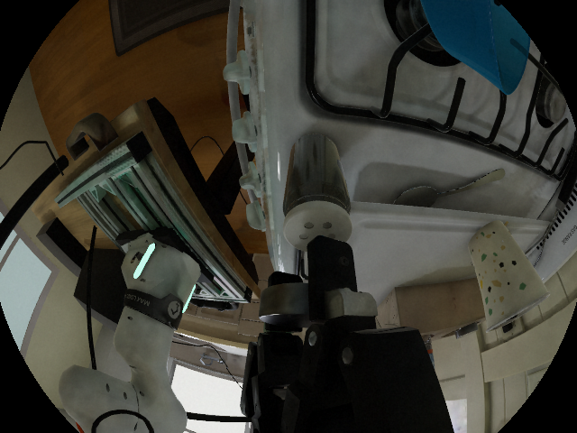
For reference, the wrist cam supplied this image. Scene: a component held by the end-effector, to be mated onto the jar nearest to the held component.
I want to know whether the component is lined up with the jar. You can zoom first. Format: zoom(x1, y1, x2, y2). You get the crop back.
zoom(200, 160, 390, 350)
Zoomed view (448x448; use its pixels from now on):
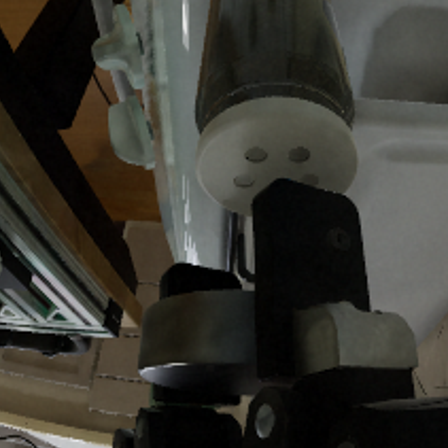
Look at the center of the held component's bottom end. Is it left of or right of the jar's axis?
left
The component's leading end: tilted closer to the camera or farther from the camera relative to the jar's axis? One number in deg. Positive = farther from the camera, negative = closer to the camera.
-7
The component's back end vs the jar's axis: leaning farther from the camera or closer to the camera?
farther
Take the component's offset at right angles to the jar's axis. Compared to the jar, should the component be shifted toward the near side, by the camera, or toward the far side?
Toward the near side, 13 mm.
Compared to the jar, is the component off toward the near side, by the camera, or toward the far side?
Toward the far side, 13 mm.
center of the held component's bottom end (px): (243, 321)
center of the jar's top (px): (276, 174)
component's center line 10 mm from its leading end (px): (241, 365)
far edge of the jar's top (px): (274, 222)
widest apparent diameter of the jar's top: 165 px
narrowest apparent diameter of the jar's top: 107 px
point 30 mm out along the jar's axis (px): (277, 288)
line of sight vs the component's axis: 74 deg
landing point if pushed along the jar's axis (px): (247, 206)
